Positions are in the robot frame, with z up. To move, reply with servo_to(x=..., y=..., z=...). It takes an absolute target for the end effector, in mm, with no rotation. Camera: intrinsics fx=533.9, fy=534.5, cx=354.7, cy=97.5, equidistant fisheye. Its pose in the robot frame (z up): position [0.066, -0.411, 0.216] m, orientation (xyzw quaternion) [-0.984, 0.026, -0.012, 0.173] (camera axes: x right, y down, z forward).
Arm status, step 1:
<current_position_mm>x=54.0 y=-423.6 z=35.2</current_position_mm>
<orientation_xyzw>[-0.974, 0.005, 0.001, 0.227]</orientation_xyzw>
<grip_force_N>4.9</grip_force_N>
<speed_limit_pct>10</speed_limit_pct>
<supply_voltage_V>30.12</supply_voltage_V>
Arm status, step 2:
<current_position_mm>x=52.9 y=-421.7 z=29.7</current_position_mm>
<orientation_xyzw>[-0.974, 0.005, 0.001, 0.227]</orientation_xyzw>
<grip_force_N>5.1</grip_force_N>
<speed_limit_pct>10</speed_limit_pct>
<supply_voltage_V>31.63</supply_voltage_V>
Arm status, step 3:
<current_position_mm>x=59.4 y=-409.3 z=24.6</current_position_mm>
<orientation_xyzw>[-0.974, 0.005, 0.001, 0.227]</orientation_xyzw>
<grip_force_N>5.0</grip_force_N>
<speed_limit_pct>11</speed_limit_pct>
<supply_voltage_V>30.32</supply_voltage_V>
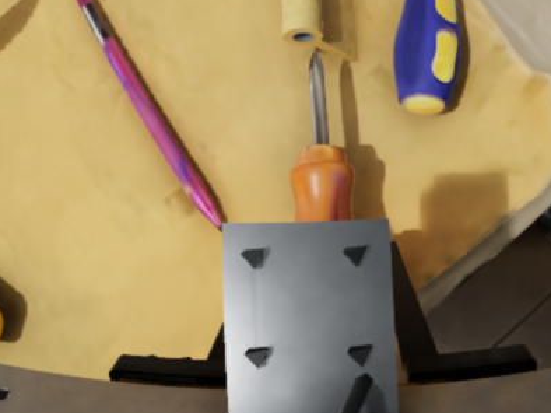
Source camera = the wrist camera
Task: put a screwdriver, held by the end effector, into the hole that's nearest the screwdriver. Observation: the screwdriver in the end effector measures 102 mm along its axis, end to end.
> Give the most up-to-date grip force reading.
5.0 N
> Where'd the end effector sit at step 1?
x=54.0 y=-423.6 z=35.2
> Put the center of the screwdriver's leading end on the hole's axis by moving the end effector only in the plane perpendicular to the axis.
servo_to(x=54.7, y=-409.4, z=25.0)
